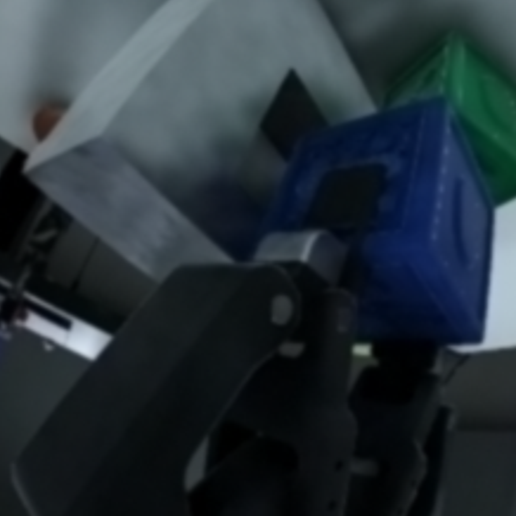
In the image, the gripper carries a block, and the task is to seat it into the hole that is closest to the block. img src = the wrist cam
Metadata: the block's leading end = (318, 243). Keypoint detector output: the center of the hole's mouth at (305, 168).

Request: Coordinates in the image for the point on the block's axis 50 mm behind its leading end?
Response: (459, 227)
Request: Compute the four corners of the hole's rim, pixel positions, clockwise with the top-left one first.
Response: (291, 65), (353, 164), (319, 272), (233, 175)
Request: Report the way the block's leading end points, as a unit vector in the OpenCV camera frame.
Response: [-0.81, 0.09, 0.58]
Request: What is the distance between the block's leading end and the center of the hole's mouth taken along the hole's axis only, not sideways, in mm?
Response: 7 mm
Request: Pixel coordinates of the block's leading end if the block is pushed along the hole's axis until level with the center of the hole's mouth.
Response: (302, 243)
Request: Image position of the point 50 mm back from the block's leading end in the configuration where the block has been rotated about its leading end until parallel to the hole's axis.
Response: (463, 238)
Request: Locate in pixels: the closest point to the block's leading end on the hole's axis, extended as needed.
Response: (321, 166)
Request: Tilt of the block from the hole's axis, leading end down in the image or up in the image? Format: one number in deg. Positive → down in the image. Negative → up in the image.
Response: 4
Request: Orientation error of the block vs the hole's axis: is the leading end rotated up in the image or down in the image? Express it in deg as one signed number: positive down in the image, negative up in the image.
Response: 4
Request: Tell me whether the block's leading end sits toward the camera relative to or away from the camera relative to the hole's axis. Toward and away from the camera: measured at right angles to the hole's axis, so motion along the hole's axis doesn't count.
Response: toward
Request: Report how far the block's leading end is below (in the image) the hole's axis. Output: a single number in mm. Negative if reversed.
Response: 27
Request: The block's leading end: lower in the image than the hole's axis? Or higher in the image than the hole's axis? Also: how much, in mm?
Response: lower, 27 mm
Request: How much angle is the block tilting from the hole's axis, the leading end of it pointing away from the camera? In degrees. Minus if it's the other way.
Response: 4
